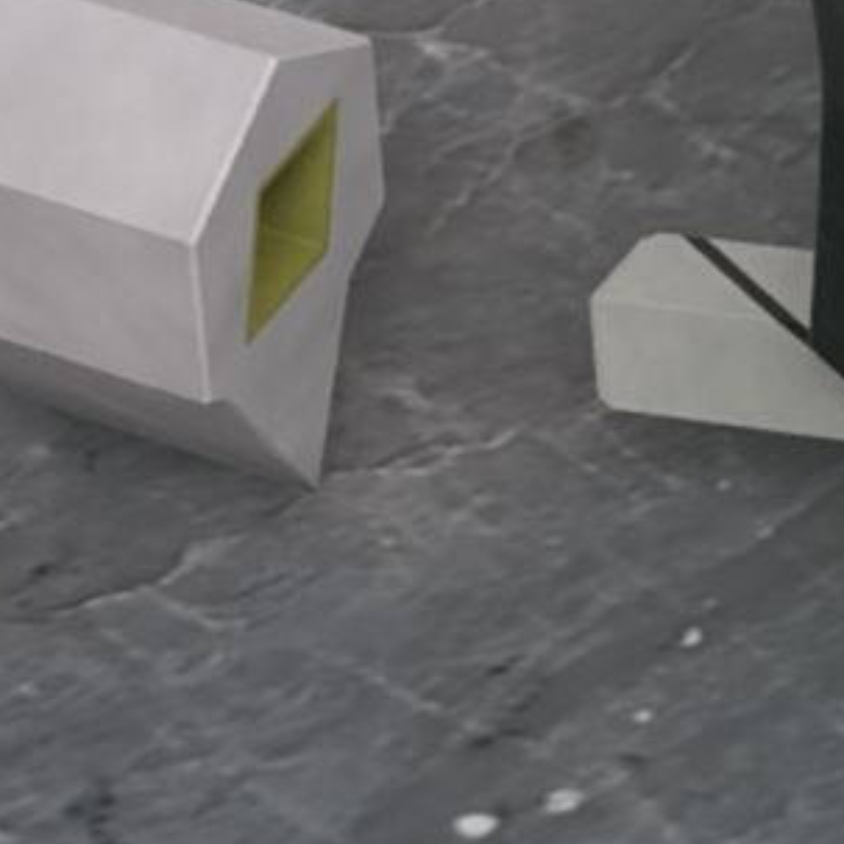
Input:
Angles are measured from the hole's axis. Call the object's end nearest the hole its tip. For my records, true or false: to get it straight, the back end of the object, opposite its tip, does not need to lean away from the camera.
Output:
False

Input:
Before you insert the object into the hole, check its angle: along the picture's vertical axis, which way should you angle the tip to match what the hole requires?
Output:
Up

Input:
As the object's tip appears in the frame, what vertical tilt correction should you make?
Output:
Tip tilted up

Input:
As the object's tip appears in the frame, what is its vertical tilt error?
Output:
Tip tilted down

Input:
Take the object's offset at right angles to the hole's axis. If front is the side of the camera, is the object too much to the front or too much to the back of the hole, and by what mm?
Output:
Too much to the back, 6 mm.

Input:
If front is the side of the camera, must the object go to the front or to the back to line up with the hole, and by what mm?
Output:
To the front, 6 mm.

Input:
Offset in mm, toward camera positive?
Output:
-6 mm
